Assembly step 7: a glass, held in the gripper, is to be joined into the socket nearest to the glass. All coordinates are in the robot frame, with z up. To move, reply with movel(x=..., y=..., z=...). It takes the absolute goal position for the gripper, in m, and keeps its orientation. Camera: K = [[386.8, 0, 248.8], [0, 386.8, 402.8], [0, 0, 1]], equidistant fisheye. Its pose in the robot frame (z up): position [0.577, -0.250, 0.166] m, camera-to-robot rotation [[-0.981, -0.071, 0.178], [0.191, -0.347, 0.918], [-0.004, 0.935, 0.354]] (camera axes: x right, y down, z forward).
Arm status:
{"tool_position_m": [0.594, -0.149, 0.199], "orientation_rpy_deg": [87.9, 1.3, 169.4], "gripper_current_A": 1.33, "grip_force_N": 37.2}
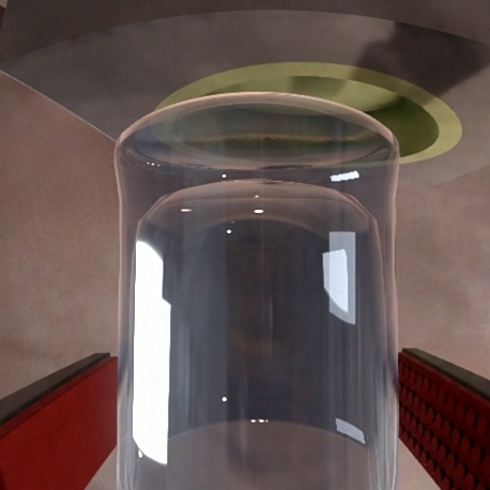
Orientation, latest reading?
[87.9, 1.3, 169.4]
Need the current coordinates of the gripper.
[0.594, -0.149, 0.199]
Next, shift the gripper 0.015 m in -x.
movel(x=0.579, y=-0.149, z=0.199)
